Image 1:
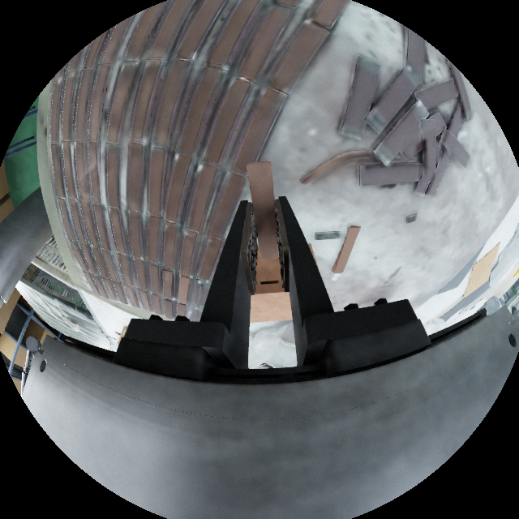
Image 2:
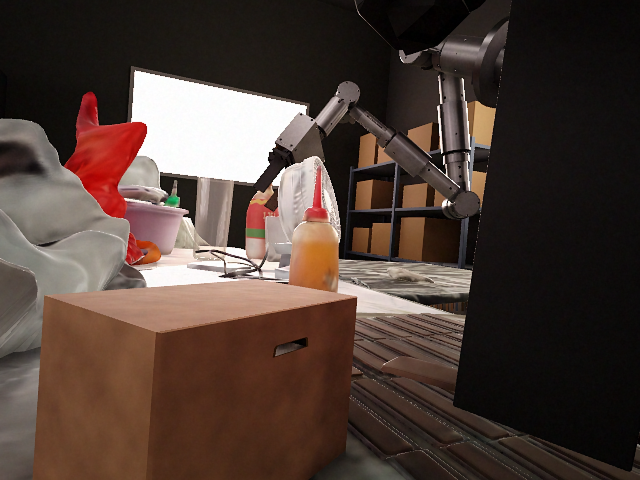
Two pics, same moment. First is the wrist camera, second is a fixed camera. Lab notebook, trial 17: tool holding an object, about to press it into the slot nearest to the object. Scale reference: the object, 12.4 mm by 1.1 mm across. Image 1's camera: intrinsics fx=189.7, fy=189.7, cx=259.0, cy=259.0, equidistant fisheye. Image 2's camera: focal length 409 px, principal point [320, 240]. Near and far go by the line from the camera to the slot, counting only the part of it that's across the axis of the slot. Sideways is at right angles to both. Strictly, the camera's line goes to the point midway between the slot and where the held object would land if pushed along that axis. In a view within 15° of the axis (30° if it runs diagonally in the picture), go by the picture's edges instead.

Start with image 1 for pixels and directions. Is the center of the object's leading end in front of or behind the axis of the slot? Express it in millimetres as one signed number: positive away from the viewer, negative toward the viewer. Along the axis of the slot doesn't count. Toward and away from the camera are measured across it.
-3.8
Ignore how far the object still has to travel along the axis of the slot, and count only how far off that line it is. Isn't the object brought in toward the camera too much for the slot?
Yes
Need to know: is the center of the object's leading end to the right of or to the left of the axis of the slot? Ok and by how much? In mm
2.3 mm right
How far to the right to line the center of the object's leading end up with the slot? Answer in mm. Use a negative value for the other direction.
-2.3
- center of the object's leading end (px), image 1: [269, 258]
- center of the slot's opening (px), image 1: [269, 282]
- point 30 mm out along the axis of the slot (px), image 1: [266, 255]
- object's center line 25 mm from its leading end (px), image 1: [266, 228]
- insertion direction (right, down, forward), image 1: [0.12, 0.71, 0.70]
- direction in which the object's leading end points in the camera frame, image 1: [0.11, 0.71, 0.69]
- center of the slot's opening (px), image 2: [291, 346]
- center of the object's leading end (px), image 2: [389, 361]
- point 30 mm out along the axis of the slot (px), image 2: [391, 374]
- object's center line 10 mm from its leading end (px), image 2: [431, 372]
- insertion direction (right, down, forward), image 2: [-0.82, -0.07, 0.56]
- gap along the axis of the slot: 30.3 mm
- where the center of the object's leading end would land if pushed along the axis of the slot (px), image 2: [287, 334]
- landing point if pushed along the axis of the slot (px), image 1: [272, 285]
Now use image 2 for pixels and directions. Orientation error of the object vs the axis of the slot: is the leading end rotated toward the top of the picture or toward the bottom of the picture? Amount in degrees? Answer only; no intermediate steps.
0°
